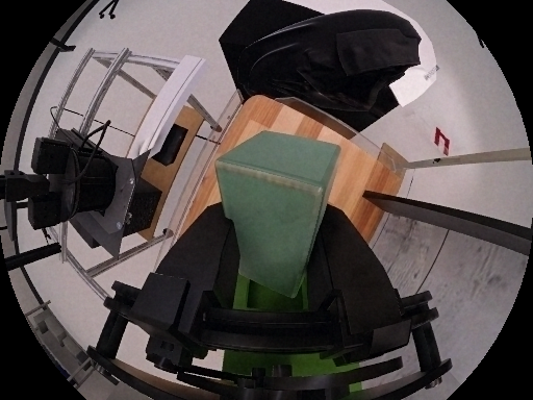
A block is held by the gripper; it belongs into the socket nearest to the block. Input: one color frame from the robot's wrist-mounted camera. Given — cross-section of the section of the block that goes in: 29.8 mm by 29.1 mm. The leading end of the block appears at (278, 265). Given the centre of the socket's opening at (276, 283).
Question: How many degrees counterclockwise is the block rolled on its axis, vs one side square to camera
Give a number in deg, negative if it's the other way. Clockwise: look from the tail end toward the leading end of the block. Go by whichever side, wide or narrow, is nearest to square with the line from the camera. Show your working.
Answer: Across its leading end, its midline runs from (252, 254) to (305, 275)
Square to the camera, that would run from (249, 262) to (307, 266)
So it's rolled about 21° clockwise
Answer: -21
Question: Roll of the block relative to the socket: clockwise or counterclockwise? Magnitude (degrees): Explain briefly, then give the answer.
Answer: Across its leading end, its midline runs from (252, 254) to (305, 275)
Matched to the socket, that would run from (249, 264) to (307, 264)
So it's rolled about 25° clockwise
Answer: Clockwise, 25 deg
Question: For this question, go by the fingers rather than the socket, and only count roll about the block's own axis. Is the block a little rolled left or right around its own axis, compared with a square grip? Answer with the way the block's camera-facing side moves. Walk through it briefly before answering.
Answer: Across its leading end, its midline runs from (252, 254) to (305, 275)
Square in the fingers, that would run from (249, 263) to (307, 265)
So it's rolled about 25° left
Answer: Left
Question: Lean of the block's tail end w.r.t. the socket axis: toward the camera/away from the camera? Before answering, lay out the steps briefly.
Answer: If it were straight, the block would be seen about 34° from end-on
It's seen about 31° from end-on
Its tail end leans 34 - 31 = 3° toward the camera, so its leading end points away from the camera
Answer: Toward
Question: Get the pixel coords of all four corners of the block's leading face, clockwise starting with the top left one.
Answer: (265, 236), (314, 254), (294, 300), (238, 274)
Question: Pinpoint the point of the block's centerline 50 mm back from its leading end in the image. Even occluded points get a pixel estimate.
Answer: (283, 181)
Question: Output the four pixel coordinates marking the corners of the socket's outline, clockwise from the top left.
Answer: (250, 259), (303, 260), (307, 308), (244, 307)
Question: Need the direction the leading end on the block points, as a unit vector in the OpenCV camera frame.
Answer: [0.01, 0.78, 0.63]
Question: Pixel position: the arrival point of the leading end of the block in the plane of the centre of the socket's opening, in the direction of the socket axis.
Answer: (276, 282)
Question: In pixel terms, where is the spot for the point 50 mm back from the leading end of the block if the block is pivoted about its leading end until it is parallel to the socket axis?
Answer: (286, 178)
